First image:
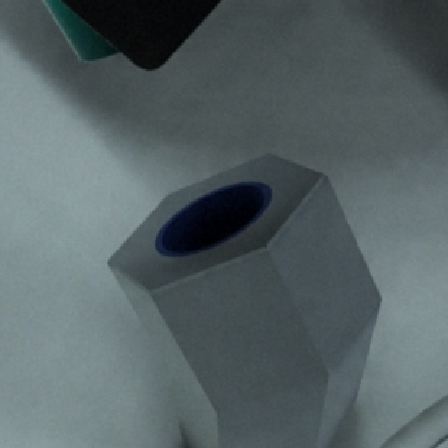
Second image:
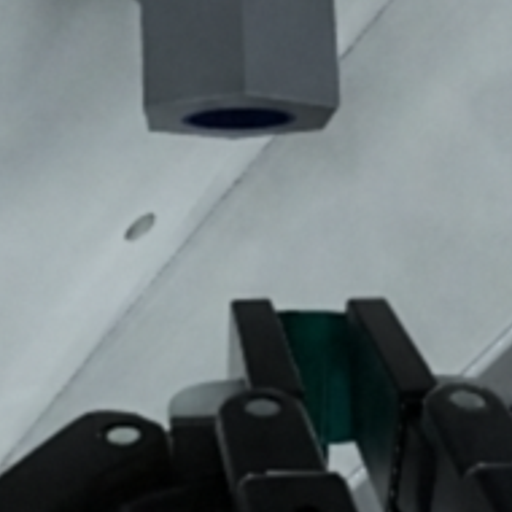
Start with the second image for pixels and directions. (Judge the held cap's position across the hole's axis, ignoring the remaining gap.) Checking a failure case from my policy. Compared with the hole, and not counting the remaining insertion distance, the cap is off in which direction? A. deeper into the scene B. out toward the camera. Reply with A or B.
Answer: B

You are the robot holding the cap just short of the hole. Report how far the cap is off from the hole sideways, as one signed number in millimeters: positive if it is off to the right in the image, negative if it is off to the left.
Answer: +12 mm

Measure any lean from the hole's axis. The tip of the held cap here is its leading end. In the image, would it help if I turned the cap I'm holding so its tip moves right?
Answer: No

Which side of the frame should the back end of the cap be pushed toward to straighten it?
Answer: Right
